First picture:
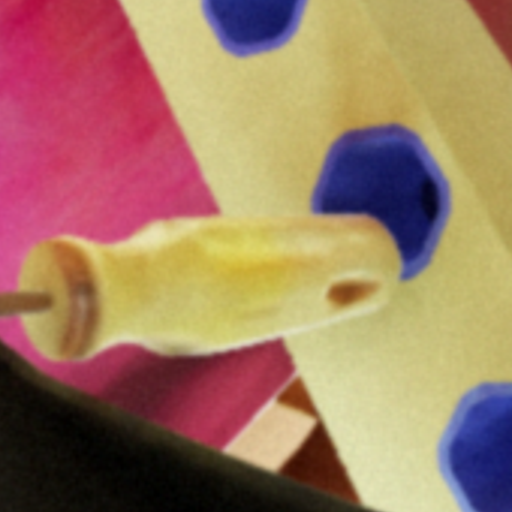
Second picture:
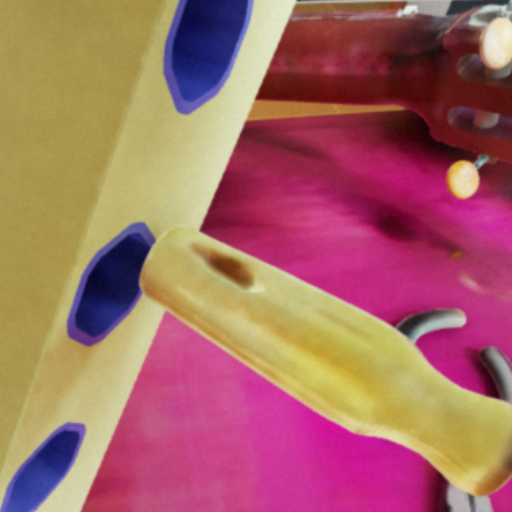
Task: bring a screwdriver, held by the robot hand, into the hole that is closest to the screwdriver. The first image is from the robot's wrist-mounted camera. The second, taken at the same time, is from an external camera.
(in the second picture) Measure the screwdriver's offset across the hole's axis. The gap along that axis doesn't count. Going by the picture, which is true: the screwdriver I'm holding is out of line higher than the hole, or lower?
higher
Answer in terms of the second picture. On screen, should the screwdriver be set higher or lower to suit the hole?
lower
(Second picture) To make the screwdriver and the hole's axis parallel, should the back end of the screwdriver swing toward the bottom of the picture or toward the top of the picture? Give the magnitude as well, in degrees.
Up, 1°
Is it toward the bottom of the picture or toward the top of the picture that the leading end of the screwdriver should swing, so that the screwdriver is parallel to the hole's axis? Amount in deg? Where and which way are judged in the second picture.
Down, 1°
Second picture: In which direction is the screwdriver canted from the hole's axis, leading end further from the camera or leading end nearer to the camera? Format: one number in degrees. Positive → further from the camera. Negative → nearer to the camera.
-2
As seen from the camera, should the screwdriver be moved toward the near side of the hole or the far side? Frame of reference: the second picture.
near
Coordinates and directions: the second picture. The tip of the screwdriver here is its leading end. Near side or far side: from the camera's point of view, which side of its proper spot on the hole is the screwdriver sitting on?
Far side
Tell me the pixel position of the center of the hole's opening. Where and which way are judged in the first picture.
(377,204)
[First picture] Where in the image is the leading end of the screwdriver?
(364,262)
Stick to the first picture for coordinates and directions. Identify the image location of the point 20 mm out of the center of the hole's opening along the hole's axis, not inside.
(313,210)
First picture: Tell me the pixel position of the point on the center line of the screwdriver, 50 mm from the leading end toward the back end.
(149,290)
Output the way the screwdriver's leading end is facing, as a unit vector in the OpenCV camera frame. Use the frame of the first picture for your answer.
[0.72, 0.05, 0.69]
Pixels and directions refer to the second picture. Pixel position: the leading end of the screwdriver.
(160,258)
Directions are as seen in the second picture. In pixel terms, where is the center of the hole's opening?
(115,286)
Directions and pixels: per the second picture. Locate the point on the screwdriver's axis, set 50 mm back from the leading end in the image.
(397,396)
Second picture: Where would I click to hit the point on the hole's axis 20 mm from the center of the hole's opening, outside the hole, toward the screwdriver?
(194,334)
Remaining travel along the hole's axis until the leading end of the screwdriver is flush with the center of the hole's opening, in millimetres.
5 mm
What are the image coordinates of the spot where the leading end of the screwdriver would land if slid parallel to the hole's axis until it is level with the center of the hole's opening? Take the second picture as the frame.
(142,248)
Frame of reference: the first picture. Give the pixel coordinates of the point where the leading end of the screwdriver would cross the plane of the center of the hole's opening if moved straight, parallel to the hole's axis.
(378,259)
